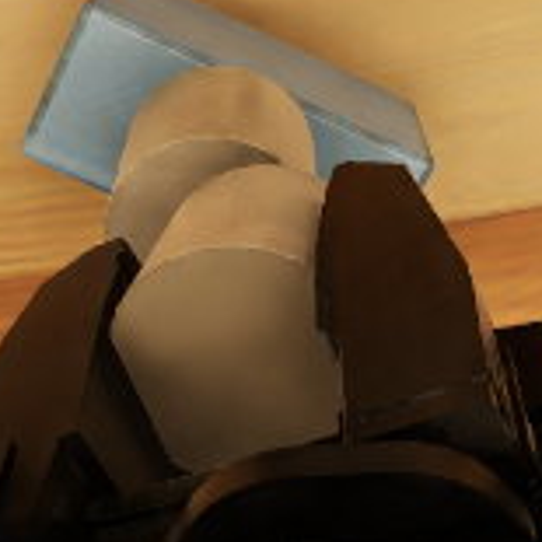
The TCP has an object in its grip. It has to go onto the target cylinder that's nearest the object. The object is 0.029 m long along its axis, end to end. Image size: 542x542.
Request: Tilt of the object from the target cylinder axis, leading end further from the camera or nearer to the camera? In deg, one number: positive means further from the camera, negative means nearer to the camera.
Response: 7
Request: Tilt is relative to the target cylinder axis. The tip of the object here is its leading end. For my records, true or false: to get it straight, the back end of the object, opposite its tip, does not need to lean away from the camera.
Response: False
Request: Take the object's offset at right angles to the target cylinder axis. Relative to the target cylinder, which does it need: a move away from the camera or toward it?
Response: toward
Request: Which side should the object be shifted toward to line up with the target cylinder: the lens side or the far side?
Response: the lens side
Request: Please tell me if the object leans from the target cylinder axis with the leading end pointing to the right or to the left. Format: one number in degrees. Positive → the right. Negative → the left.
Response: 7
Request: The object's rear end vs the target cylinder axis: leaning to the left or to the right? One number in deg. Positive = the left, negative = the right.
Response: 7
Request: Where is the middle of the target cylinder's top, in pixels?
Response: (211, 238)
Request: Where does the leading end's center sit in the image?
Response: (271, 270)
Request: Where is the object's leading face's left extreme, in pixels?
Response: (162, 259)
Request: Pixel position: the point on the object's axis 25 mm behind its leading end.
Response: (244, 354)
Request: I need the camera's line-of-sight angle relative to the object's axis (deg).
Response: 23 degrees
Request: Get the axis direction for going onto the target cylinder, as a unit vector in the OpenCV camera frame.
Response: [0.02, -0.26, 0.96]
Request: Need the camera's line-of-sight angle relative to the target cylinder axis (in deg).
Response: 27 degrees
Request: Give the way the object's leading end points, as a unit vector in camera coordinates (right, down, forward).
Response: [0.14, -0.14, 0.98]
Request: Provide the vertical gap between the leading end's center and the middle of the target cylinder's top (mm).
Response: 5.6 mm
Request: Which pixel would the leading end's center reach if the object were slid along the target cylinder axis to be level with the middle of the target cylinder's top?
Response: (271, 249)
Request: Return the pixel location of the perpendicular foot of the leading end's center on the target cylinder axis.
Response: (210, 258)
